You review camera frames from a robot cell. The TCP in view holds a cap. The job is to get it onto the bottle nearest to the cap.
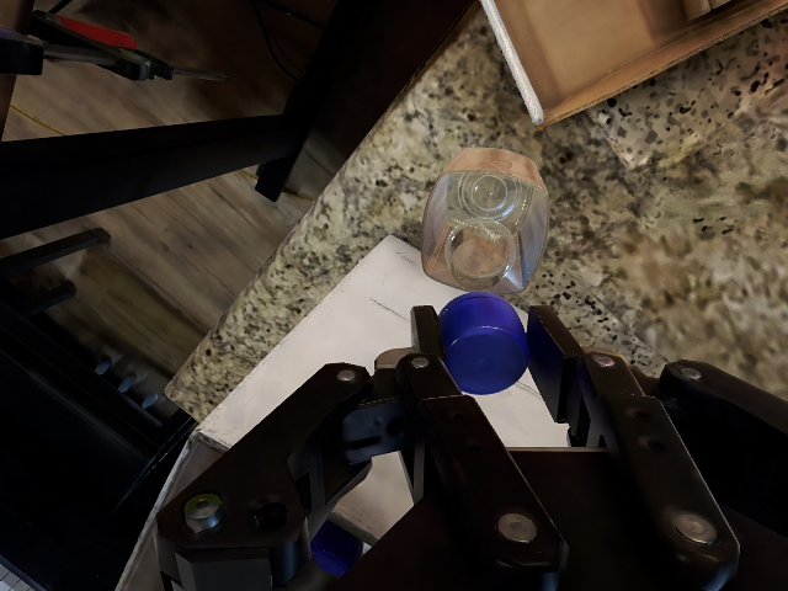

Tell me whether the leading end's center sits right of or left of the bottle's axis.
right
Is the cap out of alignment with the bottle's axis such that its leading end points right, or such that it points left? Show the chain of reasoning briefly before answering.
Leading end at [475, 325]
20 mm back along its center line: [484, 360]
If it were straight, that would be at [472, 351]
The difference has a component of 13.1 px right
At about 3.13 px/mm, that's 13.1 / 3.13 = 4.2 mm
Its back end leans asin(4.2 / 20) = 12° that way, so its leading end points left
Answer: left
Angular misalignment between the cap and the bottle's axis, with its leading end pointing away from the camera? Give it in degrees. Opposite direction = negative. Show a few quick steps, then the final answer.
Leading end at [475, 325]
20 mm back along its center line: [484, 360]
If it were straight, that would be at [472, 351]
The difference has a component of 8.1 px away from the camera
At about 2.73 px/mm, that's 8.1 / 2.73 = 3.0 mm
Its back end leans asin(3.0 / 20) = 9° that way, so its leading end points toward the camera
Answer: -9
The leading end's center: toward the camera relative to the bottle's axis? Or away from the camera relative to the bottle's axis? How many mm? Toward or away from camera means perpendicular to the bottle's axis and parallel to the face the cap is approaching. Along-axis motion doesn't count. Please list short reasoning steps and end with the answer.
Leading end at [475, 325], bottle at [477, 265]
Gap along the axis ≈ 37.0 mm
Pushed straight on, it lands at [480, 289]
Its miss has a component of 23.7 px away from the camera
Scale that way ≈ 2.23 px/mm
Offset = 23.7 / 2.23 = 10.6 mm
Answer: away, 10.6 mm
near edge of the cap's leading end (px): [482, 290]
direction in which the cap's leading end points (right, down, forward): [0.00, -0.52, 0.86]
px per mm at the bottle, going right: 2.4
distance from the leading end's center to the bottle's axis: 10.9 mm
